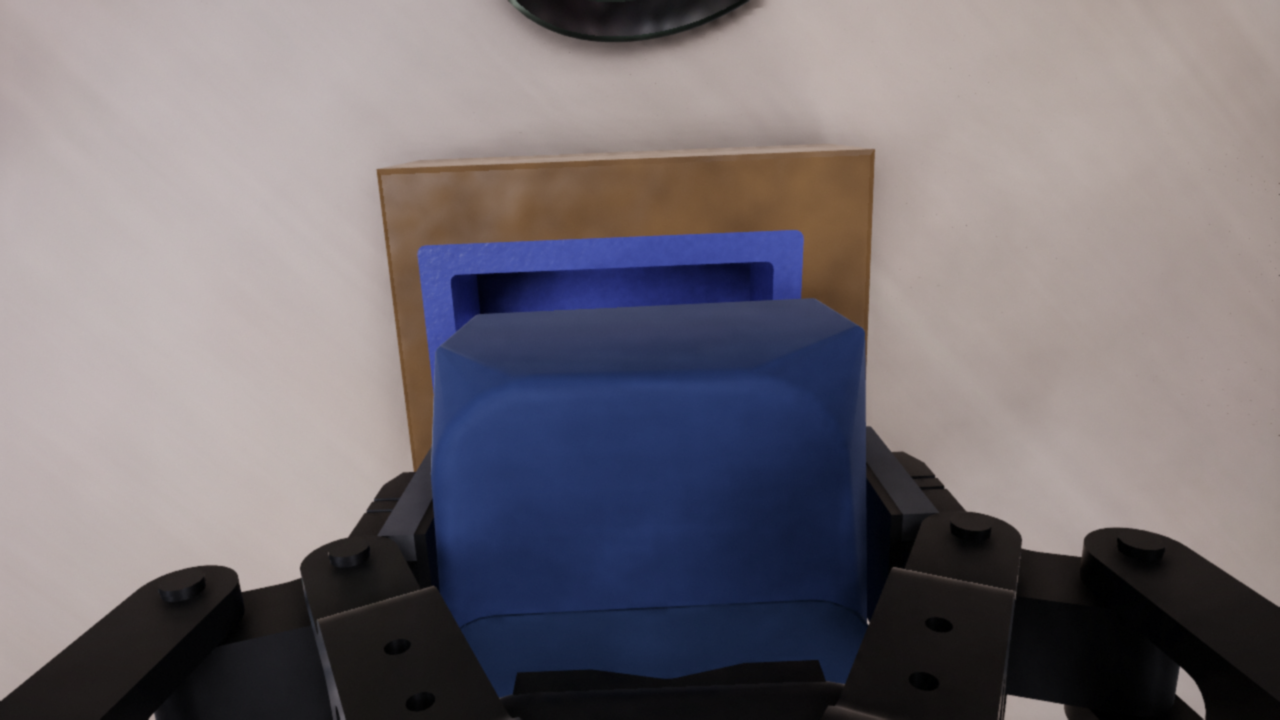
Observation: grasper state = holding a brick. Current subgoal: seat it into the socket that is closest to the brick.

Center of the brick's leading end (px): (653, 473)
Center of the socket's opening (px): (619, 423)
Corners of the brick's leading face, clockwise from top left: (472, 313), (818, 297), (818, 619), (501, 635)
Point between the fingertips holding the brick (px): (653, 487)
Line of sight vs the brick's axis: 20°
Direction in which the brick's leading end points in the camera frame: [-0.01, -0.21, 0.98]
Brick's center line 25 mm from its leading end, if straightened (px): (659, 535)
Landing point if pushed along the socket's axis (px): (649, 438)
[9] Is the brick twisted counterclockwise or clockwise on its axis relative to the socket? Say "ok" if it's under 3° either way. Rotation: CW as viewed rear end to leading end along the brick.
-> ok
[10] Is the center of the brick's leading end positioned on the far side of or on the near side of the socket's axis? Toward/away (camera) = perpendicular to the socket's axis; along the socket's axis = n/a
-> Far side
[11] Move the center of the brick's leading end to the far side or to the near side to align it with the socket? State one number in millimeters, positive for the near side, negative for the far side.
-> 3.9
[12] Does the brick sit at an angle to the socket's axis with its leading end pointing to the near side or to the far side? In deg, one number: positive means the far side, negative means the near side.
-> 4
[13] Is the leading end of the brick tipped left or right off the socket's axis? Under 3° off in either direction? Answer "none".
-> none
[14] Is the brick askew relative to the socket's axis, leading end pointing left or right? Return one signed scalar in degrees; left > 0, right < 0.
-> -1
